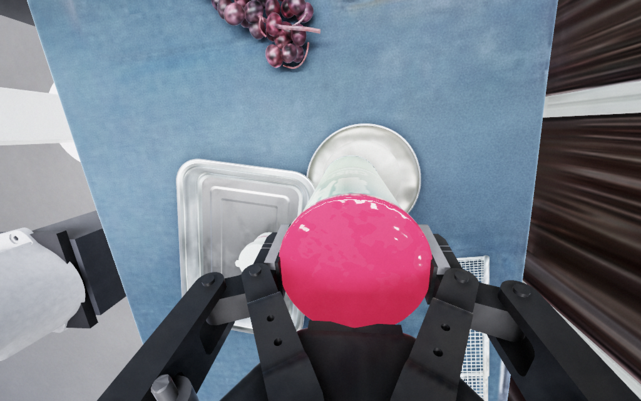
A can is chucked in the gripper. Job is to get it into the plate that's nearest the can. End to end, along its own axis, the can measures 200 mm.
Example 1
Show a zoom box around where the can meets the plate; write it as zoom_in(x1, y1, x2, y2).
zoom_in(170, 50, 450, 330)
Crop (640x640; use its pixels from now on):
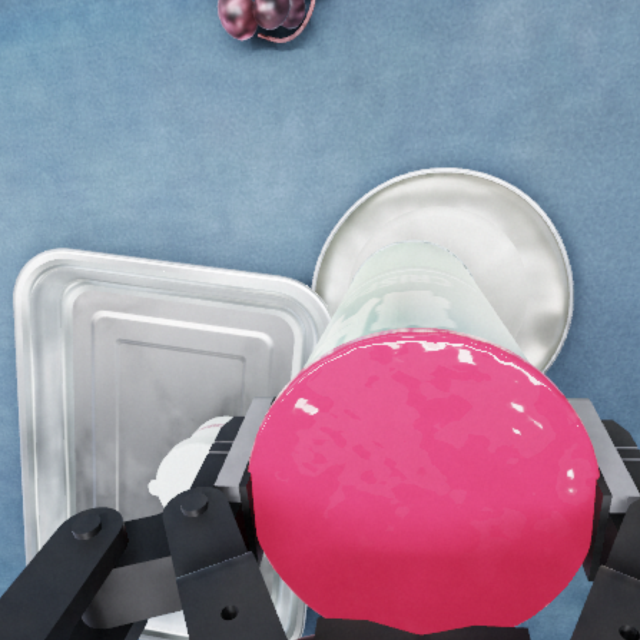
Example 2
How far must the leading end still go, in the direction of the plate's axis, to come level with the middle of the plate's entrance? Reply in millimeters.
Can't tell exactly when looking along the axis: roughly 0 to 21 mm. A look from the side would help.
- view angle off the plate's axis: 12 deg
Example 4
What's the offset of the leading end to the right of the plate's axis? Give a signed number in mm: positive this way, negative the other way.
-14.4
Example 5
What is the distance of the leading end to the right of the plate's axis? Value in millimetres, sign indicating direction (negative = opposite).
-14.4
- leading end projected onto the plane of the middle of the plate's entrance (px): [412, 304]
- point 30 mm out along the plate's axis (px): [442, 316]
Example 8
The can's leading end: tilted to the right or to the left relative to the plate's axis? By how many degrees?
0 deg
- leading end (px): [412, 305]
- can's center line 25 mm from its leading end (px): [412, 315]
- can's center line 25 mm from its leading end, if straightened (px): [412, 315]
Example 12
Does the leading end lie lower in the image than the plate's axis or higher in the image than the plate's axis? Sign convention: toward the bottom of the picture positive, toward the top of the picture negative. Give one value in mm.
+0.7
